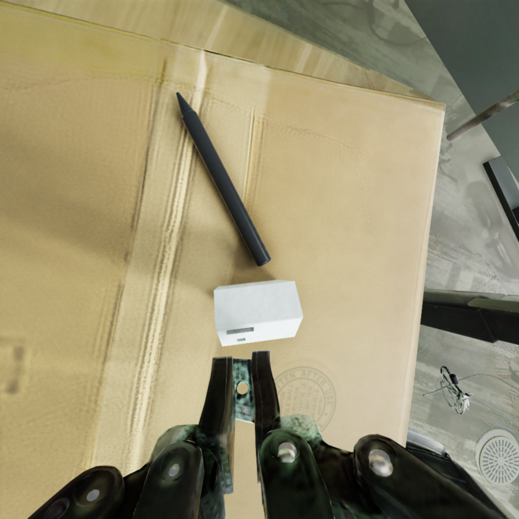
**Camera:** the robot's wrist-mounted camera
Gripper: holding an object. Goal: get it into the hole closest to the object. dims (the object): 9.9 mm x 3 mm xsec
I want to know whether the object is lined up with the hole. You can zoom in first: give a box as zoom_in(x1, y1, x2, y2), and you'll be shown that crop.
zoom_in(150, 270, 300, 420)
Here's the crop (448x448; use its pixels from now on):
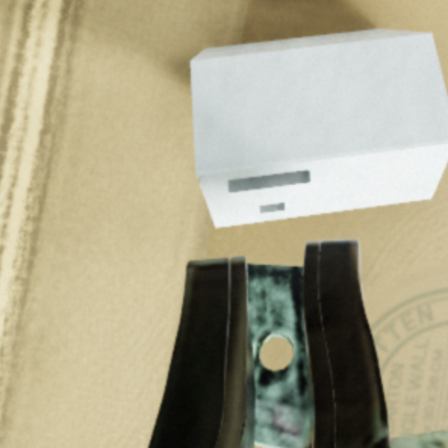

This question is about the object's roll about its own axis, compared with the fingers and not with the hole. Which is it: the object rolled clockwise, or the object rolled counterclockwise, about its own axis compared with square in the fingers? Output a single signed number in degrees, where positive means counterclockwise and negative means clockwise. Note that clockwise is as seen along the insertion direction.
-1

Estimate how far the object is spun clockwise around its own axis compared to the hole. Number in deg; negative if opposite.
-1

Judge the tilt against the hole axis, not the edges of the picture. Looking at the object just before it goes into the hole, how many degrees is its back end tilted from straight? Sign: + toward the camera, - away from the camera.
+5°

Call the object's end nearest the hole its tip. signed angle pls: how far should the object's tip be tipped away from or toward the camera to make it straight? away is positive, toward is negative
-5°

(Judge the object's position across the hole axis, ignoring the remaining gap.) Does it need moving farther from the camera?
No.

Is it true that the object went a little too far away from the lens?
Yes

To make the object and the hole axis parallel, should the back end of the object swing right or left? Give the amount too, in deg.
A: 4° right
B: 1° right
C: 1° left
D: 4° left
A
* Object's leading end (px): [273, 262]
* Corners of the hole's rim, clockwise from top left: [225, 180], [310, 169], [310, 182], [228, 193]
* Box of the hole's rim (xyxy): [225, 169, 310, 193]
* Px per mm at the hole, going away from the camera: 2.1
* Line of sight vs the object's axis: 72°
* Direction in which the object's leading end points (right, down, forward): [-0.08, -0.78, 0.62]
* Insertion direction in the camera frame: [-0.14, -0.83, 0.55]
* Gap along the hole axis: 11.8 mm
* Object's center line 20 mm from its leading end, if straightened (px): [288, 414]
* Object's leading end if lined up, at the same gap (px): [276, 259]
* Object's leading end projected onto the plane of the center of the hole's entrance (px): [266, 185]
